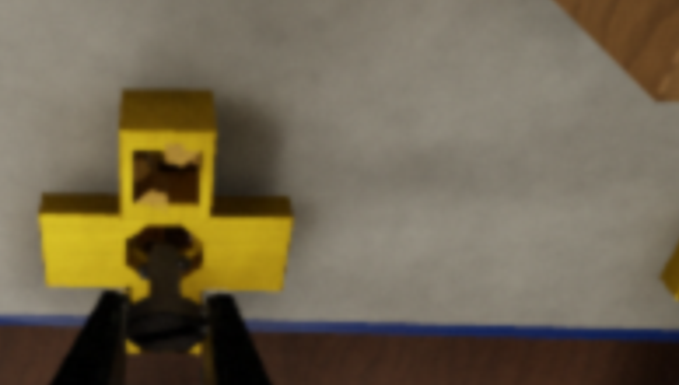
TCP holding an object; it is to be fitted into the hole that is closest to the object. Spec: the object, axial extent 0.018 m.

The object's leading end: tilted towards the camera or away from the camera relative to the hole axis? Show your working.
If it were straight, the object would be seen about 44° from end-on
It's seen about 56° from end-on
Its rear end leans 56 - 44 = 12° away from the camera, so its leading end points towards the camera
=> Towards

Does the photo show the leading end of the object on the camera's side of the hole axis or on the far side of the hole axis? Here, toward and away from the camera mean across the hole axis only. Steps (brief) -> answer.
Leading end at (163, 248), hole at (164, 253)
Gap along the axis ≈ 0.5 mm
Pushed straight in, it lands at (163, 246)
Its miss has a component of 7.0 px towards the camera
Scale that way ≈ 3.74 px/mm
Offset = 7.0 / 3.74 = 1.9 mm
=> Camera's side
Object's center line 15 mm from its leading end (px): (165, 317)
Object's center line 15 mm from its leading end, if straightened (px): (164, 307)
